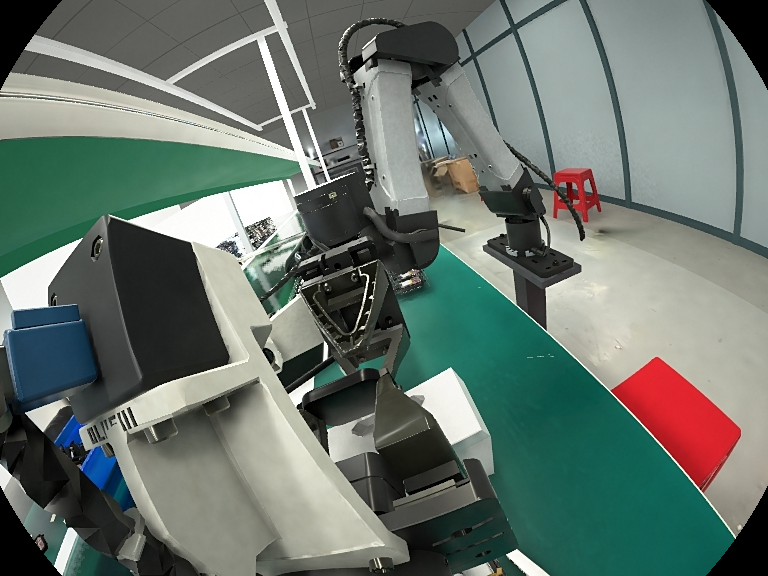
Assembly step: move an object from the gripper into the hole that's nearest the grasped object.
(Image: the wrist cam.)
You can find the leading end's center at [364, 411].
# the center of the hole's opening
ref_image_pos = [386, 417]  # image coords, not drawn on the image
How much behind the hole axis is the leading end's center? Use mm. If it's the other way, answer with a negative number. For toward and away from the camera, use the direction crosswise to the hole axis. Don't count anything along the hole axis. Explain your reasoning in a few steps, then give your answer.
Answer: Leading end at [364, 411], hole at [386, 417]
Gap along the axis ≈ 25.4 mm
Pushed straight in, it lands at [384, 419]
Its miss has a component of 1.1 px away from the viewer
Scale that way ≈ 1.3 px/mm
Offset = 1.1 / 1.3 = 0.8 mm
Final answer: 0.8
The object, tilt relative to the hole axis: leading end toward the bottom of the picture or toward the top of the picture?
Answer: Down
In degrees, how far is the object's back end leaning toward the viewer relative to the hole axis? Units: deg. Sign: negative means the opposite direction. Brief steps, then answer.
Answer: Leading end at [364, 411]
30 mm back along its center line: [340, 392]
If it were straight, that would be at [334, 398]
The difference has a component of 2.5 px toward the viewer
At about 1.47 px/mm, that's 2.5 / 1.47 = 1.7 mm
Its back end leans asin(1.7 / 30) = 3° that way, so its leading end points away from the viewer
Final answer: 3
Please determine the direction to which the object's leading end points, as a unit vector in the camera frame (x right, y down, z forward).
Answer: [0.36, 0.65, 0.67]
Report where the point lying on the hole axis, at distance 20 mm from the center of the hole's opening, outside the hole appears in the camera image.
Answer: [371, 410]
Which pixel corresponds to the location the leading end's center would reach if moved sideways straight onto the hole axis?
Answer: [367, 408]
